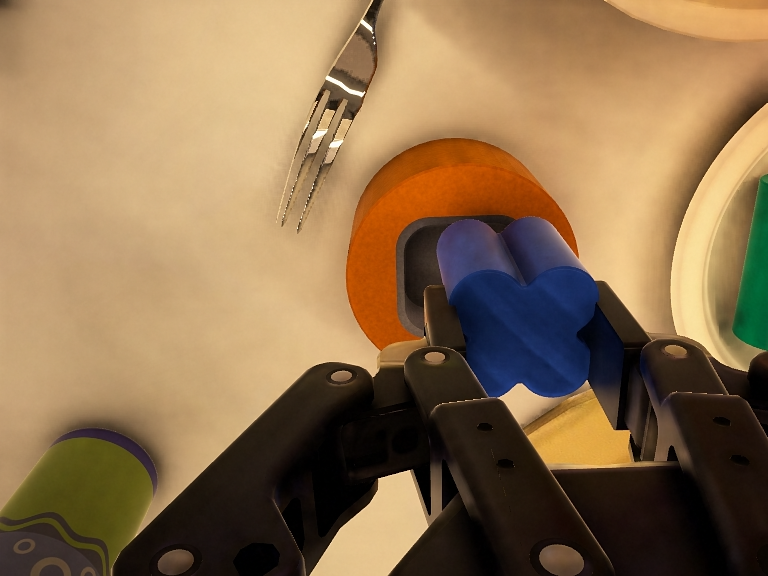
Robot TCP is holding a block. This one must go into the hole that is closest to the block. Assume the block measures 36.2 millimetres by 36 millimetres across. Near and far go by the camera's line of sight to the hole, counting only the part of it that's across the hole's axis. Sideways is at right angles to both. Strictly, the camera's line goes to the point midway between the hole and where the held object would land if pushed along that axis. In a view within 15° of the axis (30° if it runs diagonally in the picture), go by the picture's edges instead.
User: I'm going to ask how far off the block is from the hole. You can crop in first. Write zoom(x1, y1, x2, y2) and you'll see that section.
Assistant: zoom(270, 80, 610, 420)
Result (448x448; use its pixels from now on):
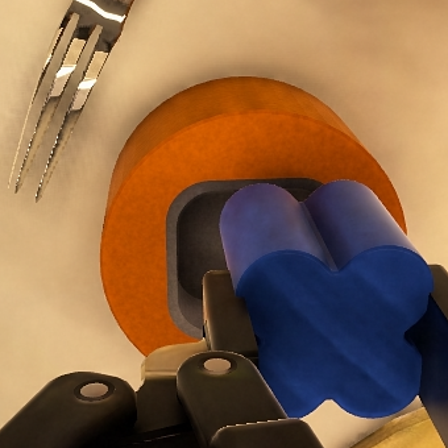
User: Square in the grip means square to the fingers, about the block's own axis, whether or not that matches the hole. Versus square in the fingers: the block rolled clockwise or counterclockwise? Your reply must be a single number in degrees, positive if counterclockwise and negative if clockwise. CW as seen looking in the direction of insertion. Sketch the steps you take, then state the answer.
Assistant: Across its leading end, its midline runs from (219, 260) to (378, 253)
Square in the fingers, that would run from (219, 259) to (378, 254)
So it's rolled about 0°
Final answer: 0
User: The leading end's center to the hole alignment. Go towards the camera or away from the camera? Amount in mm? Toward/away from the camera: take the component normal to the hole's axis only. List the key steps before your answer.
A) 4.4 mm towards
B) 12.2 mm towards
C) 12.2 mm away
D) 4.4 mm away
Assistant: Leading end at (298, 256), hole at (253, 262)
Gap along the axis ≈ 15.0 mm
Pushed straight in, it lands at (289, 233)
Its miss has a component of 16.7 px towards the camera
Scale that way ≈ 3.76 px/mm
Offset = 16.7 / 3.76 = 4.4 mm
Final answer: D
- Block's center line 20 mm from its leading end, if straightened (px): (313, 294)
